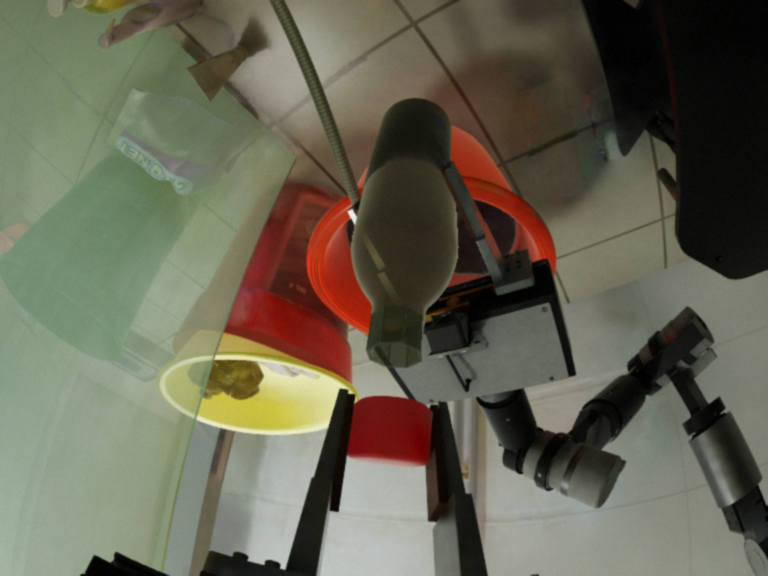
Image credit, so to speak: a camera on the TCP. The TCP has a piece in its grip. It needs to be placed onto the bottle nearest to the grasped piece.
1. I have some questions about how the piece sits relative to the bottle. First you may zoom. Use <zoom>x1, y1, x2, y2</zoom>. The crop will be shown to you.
<zoom>270, 250, 490, 470</zoom>
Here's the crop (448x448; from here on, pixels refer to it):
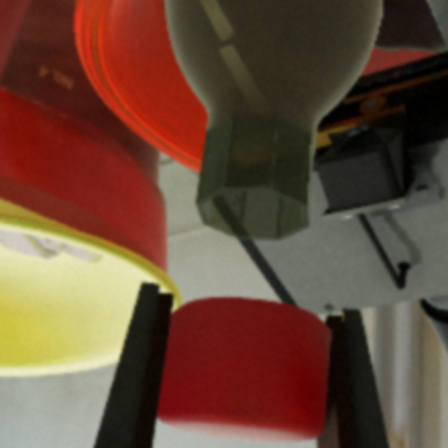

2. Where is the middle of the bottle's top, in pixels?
(253, 216)

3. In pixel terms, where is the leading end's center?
(251, 318)

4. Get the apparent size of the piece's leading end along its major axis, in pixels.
156

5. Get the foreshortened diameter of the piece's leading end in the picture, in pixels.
41

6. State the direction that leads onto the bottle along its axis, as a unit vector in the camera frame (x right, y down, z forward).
[0.09, -0.77, 0.63]

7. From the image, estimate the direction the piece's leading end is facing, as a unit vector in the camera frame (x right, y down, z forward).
[0.11, -0.83, 0.55]

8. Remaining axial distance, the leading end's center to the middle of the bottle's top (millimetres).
26.7 mm

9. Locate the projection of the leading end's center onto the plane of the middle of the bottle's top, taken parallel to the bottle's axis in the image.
(261, 200)

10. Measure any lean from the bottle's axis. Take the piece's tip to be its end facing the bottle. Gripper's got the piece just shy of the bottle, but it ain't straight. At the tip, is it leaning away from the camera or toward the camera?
Toward

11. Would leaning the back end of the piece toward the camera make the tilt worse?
No

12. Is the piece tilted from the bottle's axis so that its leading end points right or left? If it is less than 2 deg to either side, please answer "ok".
ok

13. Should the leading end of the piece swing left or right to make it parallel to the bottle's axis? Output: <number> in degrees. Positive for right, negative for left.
-1

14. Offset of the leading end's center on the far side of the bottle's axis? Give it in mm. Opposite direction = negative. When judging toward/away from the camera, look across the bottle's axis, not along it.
-7.3

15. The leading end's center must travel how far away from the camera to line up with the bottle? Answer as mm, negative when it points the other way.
7.3

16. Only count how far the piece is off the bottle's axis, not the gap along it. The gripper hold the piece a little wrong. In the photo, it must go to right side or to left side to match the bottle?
Left side

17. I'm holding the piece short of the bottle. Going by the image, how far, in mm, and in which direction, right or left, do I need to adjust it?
1.4 mm, left
